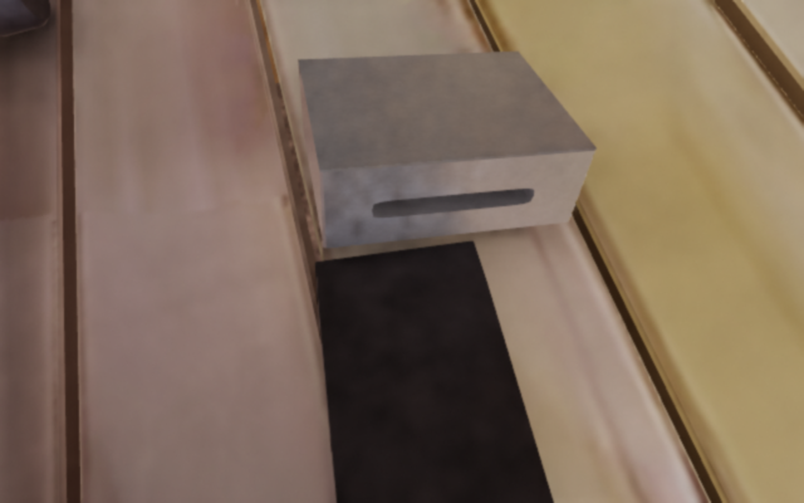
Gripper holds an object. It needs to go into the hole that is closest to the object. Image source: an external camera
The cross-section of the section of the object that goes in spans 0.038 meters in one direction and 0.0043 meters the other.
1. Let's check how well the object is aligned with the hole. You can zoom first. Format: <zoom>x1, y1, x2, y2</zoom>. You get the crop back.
<zoom>160, 43, 620, 503</zoom>
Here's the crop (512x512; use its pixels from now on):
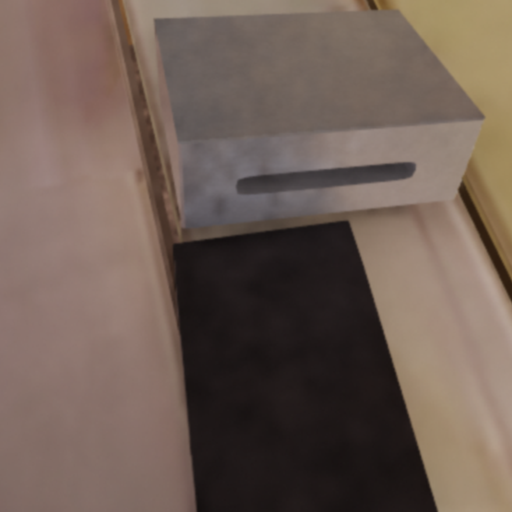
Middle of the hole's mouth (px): [328, 178]
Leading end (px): [261, 232]
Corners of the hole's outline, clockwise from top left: [236, 177], [418, 160], [413, 178], [235, 196]
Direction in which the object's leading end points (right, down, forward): [-0.16, -0.74, 0.65]
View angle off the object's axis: 49.3 degrees
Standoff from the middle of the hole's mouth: 0.16 cm
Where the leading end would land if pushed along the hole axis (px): [260, 227]
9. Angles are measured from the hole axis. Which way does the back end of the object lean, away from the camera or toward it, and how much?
Away from the camera, 1.8 degrees.
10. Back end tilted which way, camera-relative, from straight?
Away from the camera.
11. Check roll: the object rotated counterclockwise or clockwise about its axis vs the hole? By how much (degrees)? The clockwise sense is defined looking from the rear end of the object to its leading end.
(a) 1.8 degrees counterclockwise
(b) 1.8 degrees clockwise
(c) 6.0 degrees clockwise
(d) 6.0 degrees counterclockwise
d
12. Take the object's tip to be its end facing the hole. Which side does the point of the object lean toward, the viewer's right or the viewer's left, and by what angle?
The viewer's right, 4.4°
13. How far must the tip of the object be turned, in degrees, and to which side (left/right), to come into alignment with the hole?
4.4 degrees, left
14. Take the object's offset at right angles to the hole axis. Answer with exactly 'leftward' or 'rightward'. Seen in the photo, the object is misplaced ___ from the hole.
leftward
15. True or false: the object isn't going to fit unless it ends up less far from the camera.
True
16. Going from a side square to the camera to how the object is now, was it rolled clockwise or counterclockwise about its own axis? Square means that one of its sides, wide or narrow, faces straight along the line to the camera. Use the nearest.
Clockwise
